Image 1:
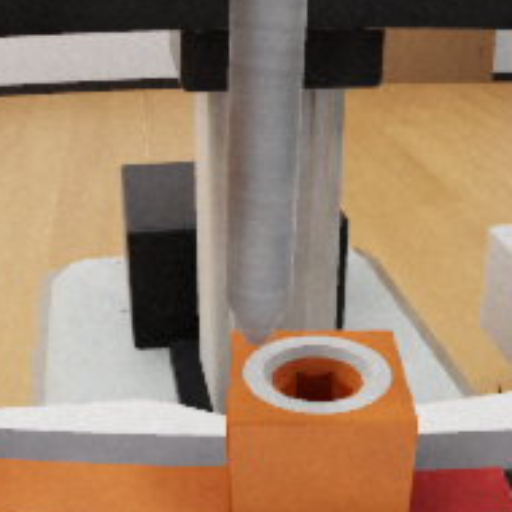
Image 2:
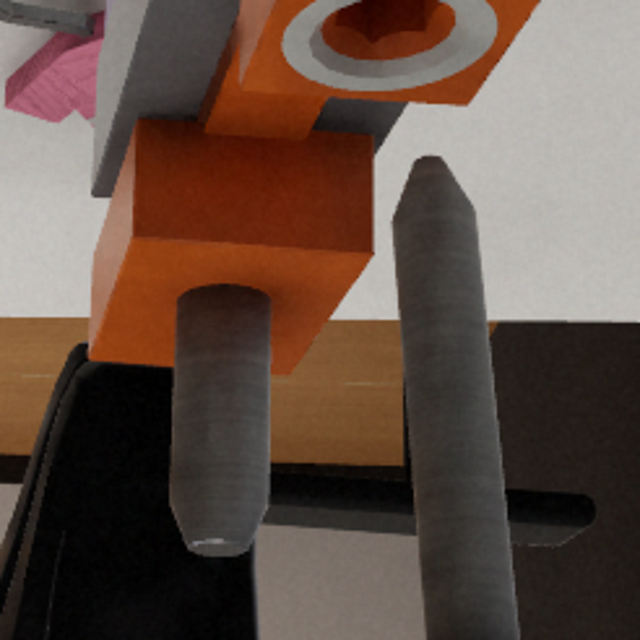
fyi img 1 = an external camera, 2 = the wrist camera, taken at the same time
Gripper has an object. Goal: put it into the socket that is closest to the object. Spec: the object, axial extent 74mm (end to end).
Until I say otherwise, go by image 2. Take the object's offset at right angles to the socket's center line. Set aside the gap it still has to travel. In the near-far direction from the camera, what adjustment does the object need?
Move it nearer the camera.
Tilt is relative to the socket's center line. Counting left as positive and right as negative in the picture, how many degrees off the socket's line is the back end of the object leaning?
-4°
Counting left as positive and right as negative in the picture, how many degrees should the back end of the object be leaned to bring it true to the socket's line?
4°
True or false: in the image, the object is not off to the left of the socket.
True
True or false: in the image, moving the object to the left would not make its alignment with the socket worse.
True
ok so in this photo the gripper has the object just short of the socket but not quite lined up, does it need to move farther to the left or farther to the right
farther to the left
